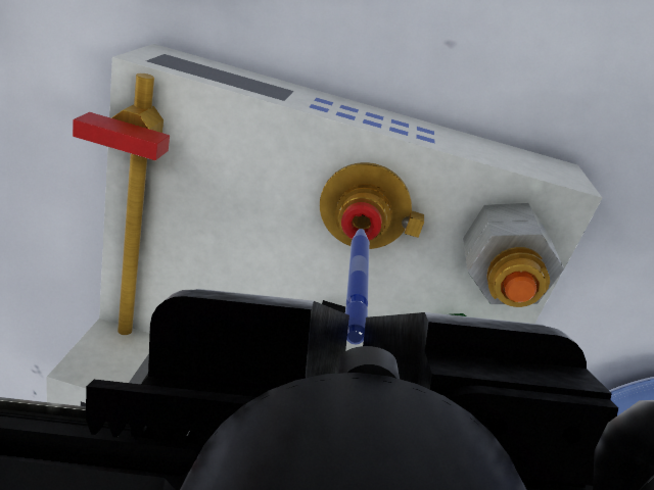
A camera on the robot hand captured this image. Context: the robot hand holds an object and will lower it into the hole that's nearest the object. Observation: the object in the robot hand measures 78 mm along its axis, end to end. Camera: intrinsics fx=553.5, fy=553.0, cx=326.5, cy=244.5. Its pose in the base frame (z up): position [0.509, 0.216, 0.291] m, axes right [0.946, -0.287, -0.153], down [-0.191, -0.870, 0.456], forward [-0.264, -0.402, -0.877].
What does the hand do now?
Swing the object's back end 4° left, pivoting on its leading end. Move the object 2.3 mm closer to the camera. Then slide it straight in.
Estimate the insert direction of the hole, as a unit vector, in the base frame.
[0.00, 0.00, -1.00]
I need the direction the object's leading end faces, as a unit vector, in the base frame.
[-0.07, 0.02, -1.00]
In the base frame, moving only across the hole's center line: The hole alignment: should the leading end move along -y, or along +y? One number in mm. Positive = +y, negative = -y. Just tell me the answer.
2.4
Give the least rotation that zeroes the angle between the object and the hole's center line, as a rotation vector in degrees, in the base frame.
[-1, -4, 0]
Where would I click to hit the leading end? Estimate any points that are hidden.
(360, 232)
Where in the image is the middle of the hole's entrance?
(360, 224)
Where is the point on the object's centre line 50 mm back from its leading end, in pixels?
(357, 291)
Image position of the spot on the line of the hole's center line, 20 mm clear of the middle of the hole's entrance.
(356, 245)
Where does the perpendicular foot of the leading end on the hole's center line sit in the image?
(360, 227)
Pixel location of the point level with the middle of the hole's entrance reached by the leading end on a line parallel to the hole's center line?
(361, 229)
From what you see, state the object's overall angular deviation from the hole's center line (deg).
4°
